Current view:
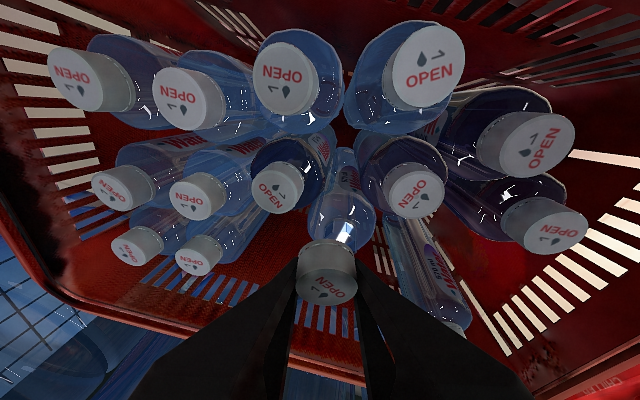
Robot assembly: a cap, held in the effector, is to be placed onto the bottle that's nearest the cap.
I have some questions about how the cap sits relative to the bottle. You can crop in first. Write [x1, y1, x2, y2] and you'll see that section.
[260, 160, 410, 310]
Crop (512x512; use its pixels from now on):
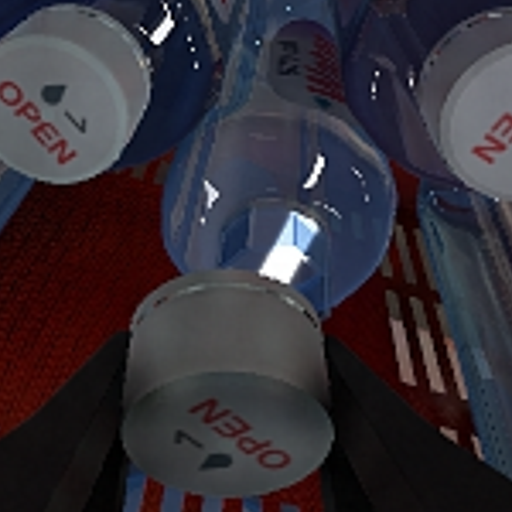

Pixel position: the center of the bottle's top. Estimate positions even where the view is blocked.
(272, 294)

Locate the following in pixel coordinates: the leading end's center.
(225, 336)

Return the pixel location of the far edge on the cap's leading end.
(220, 396)

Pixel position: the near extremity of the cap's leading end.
(230, 266)

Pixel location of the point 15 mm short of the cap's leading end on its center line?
(226, 415)

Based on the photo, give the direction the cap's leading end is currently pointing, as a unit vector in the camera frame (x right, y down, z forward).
[0.01, -0.54, 0.84]

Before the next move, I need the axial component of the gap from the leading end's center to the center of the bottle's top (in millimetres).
26.9 mm

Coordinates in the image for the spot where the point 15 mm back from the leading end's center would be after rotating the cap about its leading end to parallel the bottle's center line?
(215, 407)

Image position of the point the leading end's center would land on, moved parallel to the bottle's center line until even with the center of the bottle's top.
(237, 243)

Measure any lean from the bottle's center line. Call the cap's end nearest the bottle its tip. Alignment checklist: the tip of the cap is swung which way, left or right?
left

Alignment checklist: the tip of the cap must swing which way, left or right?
right

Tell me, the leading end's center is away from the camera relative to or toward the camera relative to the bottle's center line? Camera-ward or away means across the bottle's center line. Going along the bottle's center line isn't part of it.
Toward
